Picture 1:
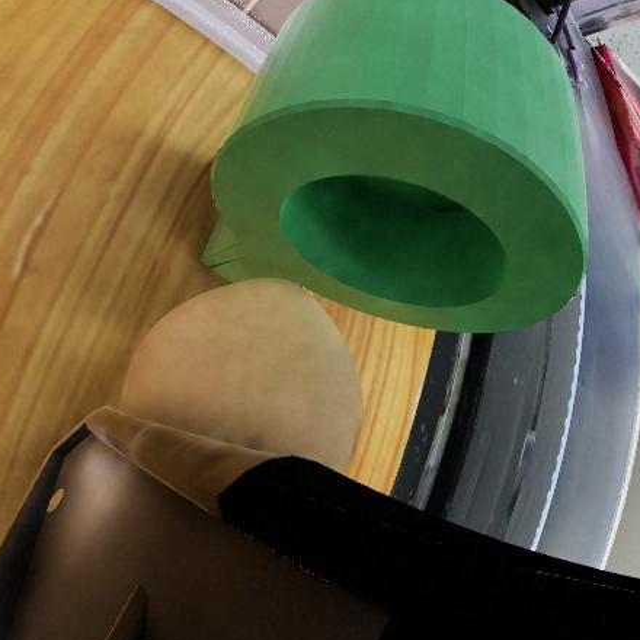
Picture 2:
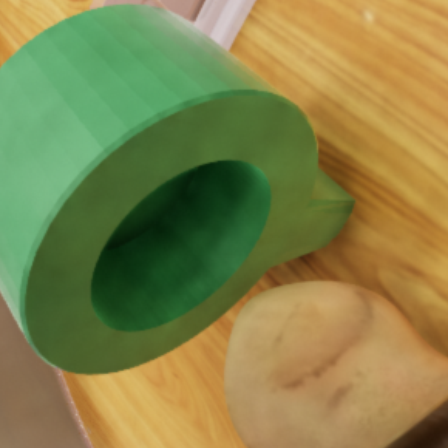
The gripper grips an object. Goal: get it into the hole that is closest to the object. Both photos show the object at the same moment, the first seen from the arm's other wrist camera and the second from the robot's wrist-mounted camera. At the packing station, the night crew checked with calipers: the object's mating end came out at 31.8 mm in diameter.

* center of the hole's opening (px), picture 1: (391, 253)
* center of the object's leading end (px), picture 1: (288, 283)
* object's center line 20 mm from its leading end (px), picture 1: (238, 418)
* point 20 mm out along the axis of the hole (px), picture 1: (350, 391)
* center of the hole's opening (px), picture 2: (186, 252)
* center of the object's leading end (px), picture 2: (249, 304)
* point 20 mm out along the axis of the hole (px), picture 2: (271, 347)
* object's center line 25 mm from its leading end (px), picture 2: (356, 413)
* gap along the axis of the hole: 8 mm
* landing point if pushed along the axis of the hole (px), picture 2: (221, 273)
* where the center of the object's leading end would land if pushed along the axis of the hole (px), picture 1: (305, 237)
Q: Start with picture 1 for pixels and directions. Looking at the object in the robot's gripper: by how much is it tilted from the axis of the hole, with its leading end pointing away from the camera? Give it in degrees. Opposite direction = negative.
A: -1.2
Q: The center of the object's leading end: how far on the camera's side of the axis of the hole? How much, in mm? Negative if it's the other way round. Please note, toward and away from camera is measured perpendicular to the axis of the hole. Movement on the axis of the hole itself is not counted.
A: -4
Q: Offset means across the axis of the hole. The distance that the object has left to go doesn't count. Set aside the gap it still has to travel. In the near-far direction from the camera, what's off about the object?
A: It's too far from the camera.
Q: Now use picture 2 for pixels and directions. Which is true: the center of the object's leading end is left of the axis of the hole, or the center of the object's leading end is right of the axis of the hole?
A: right
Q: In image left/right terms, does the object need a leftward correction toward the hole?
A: Yes
